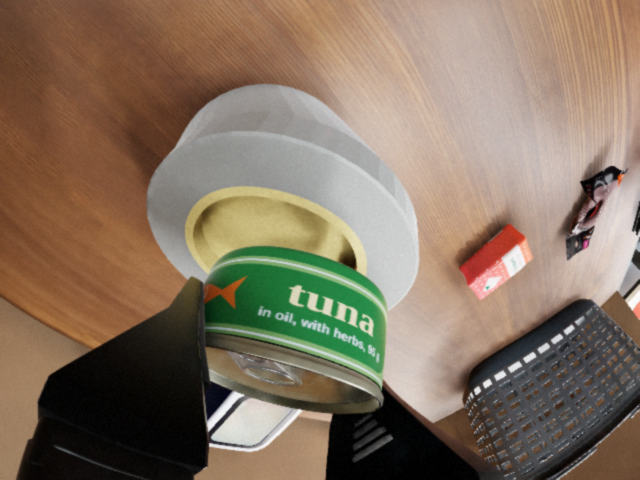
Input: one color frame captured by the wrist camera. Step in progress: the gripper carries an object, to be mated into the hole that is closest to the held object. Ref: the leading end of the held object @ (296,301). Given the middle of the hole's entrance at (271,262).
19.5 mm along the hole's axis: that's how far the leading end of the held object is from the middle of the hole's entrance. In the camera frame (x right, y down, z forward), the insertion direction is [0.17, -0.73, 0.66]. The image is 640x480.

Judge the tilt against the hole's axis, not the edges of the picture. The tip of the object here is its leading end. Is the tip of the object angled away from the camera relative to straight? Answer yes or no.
no
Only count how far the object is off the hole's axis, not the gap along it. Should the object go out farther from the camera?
Yes
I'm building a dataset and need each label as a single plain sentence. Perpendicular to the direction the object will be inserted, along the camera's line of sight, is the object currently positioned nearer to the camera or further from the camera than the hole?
It is positioned nearer to the camera.
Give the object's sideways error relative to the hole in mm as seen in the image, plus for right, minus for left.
+15 mm
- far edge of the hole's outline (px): (262,301)
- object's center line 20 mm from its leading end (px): (284,347)
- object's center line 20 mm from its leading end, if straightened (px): (284,347)
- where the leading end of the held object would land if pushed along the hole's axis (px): (306,264)
